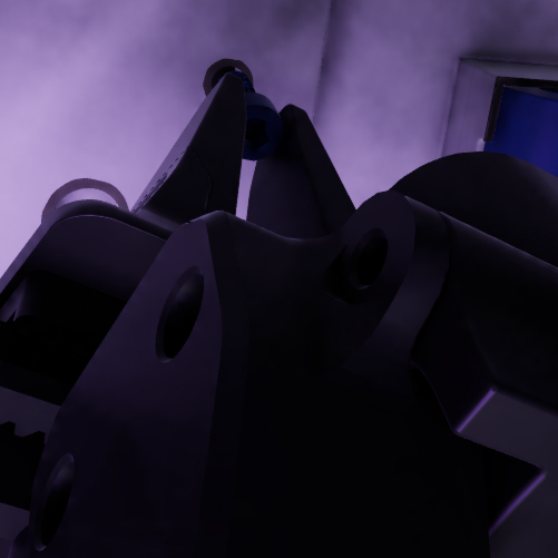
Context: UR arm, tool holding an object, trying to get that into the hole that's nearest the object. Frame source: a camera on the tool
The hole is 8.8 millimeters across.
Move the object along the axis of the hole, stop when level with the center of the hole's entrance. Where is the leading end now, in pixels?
[223, 75]
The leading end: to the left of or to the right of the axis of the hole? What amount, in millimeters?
left, 1.3 mm
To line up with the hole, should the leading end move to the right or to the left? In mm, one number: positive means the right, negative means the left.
1.3
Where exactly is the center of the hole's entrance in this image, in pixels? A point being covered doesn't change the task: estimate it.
[228, 83]
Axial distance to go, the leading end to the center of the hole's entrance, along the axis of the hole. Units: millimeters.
10.0 mm
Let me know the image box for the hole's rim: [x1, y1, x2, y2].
[211, 66, 245, 100]
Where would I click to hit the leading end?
[233, 86]
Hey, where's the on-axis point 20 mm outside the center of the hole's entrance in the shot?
[249, 105]
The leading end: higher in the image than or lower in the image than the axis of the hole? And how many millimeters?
higher, 2.0 mm
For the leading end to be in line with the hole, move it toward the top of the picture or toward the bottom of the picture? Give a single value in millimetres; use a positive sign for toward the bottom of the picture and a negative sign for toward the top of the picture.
2.0
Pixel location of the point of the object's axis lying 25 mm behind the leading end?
[249, 126]
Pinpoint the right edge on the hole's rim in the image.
[245, 82]
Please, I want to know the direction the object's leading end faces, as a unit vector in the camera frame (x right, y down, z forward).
[-0.13, -0.33, 0.94]
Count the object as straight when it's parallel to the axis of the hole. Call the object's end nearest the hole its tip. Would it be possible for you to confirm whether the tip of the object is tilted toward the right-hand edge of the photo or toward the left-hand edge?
It is tilted toward the right-hand edge.
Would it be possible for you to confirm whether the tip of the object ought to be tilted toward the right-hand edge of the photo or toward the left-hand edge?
It ought to be tilted toward the left-hand edge.
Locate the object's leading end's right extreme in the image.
[250, 85]
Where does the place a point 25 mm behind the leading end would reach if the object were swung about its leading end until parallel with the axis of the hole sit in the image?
[262, 116]
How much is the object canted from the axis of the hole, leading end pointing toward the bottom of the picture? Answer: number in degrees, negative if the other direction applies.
-5
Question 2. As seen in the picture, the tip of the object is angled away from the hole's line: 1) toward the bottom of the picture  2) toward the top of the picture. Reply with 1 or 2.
2
